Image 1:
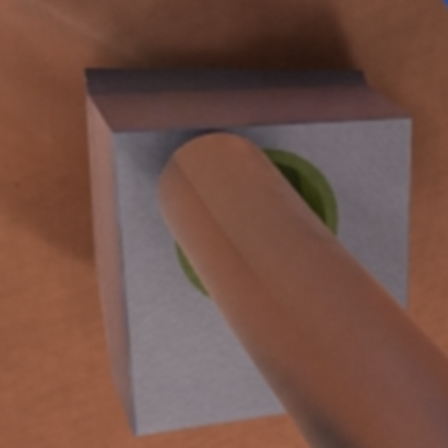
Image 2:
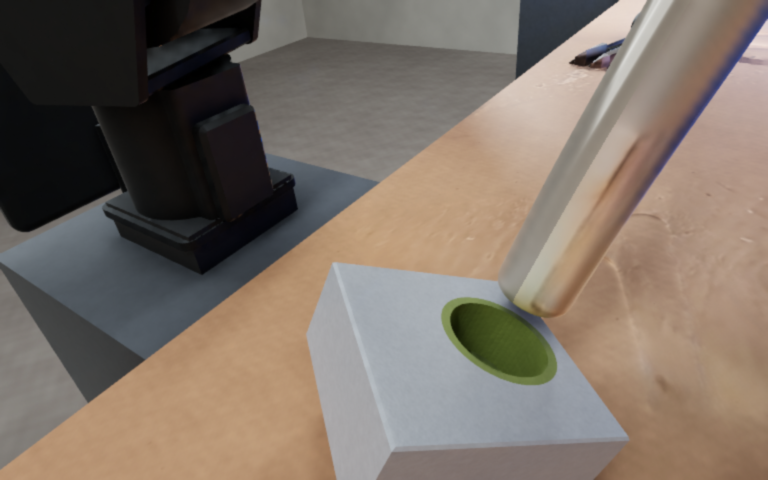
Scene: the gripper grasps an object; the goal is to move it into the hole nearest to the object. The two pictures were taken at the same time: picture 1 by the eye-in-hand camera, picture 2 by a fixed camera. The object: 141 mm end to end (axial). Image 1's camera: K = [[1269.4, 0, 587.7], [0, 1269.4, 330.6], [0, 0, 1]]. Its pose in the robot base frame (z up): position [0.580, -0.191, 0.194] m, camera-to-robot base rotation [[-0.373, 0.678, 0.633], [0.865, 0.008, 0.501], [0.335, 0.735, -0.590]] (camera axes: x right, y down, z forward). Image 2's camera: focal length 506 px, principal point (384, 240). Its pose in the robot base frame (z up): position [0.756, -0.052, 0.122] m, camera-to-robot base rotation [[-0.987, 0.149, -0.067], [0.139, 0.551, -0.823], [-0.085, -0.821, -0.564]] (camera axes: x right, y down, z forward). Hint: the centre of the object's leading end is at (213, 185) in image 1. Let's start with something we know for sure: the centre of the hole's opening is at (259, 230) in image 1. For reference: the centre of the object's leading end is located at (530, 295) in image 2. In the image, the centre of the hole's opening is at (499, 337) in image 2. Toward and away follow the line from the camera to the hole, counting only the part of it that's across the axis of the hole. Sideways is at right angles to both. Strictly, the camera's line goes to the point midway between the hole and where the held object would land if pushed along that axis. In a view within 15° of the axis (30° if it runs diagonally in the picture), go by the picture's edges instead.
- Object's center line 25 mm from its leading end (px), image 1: (258, 243)
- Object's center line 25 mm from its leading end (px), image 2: (581, 210)
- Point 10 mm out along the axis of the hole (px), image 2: (519, 305)

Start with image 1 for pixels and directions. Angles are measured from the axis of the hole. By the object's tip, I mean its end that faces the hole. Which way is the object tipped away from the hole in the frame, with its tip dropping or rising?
rising

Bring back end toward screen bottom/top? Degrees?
Toward screen top, 3°
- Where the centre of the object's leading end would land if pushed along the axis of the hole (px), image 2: (517, 314)

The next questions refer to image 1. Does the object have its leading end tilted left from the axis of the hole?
Yes

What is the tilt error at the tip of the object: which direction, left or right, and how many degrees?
Left, 2°
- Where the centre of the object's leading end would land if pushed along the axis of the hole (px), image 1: (204, 173)
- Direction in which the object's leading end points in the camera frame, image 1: [-0.48, -0.42, 0.77]

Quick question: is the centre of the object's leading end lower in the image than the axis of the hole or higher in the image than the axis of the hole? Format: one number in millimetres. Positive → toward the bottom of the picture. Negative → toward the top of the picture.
-11.2

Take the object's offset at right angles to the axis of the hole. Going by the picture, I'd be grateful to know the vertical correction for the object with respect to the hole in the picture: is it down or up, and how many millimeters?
Down, 11.2 mm
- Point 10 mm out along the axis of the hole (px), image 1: (274, 249)

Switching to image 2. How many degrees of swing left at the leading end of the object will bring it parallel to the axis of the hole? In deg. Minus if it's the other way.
0
